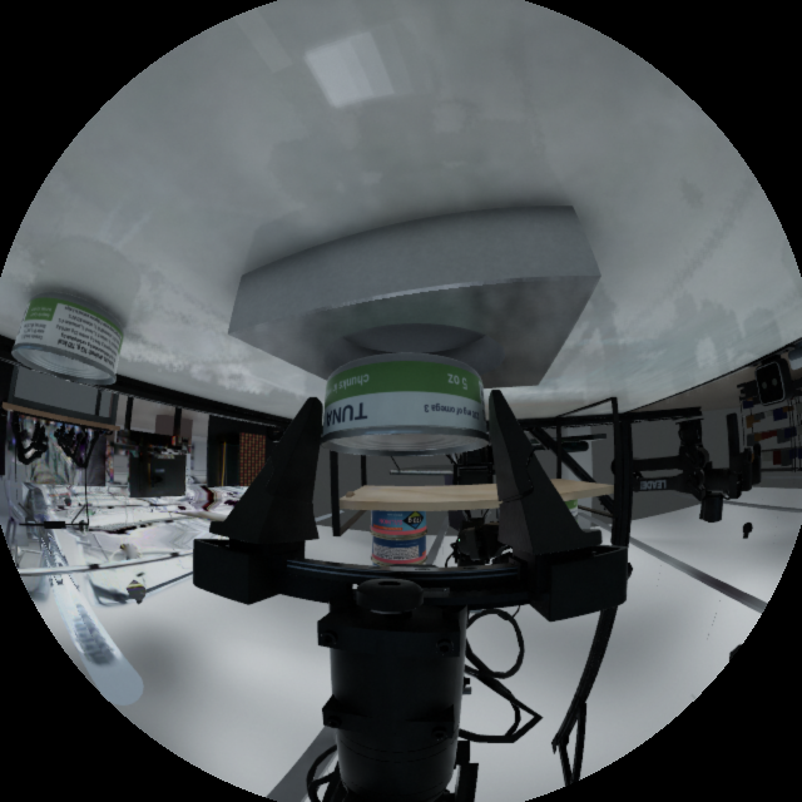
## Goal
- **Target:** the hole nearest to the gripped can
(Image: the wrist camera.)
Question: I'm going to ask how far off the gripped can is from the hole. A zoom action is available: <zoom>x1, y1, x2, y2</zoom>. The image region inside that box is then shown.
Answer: <zoom>260, 220, 580, 540</zoom>
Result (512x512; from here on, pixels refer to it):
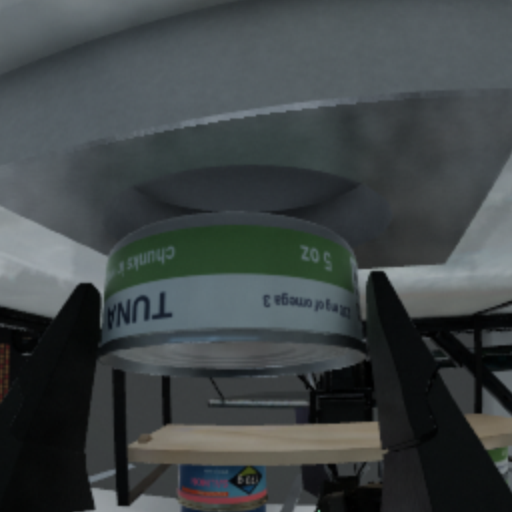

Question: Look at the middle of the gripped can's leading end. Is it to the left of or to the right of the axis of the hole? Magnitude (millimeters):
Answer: Left, 4.9 mm

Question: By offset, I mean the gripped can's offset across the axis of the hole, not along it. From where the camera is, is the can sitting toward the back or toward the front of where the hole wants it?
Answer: back

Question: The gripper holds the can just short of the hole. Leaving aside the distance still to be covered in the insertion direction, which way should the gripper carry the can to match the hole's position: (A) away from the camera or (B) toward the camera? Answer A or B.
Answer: B

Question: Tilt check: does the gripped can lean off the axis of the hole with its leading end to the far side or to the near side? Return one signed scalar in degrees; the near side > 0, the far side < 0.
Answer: -6

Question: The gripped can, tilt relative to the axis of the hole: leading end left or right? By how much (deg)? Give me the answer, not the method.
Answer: Left, 1°

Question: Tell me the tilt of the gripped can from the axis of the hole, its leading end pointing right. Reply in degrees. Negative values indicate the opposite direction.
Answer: -1
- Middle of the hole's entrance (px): (246, 228)
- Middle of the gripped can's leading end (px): (231, 261)
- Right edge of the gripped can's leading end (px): (348, 259)
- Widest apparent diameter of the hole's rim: 291 px
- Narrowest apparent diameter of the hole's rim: 99 px
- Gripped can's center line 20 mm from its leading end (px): (231, 319)
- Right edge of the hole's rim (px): (385, 229)
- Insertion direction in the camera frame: [0.00, -0.98, 0.19]
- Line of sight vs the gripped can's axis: 70°
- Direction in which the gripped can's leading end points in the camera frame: [-0.01, -0.96, 0.29]
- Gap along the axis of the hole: 4.6 mm
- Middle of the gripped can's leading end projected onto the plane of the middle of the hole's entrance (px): (231, 248)
